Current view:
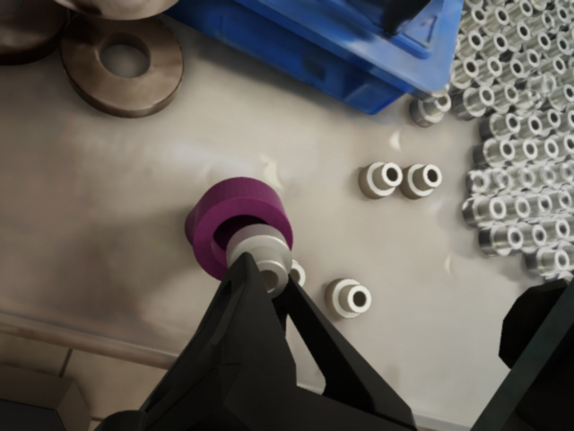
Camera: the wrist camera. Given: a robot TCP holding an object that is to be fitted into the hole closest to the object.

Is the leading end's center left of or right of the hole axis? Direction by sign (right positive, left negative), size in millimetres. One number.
5.8
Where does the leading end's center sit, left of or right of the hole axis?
Right
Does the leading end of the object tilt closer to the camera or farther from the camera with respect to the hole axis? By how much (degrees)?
1 degree farther
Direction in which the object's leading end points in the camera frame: [-0.20, -0.39, 0.90]
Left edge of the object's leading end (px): (226, 257)
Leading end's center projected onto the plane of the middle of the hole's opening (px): (255, 241)
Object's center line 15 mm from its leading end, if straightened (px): (260, 269)
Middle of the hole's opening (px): (243, 243)
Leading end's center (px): (257, 252)
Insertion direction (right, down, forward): [-0.16, -0.42, 0.89]
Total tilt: 3 degrees
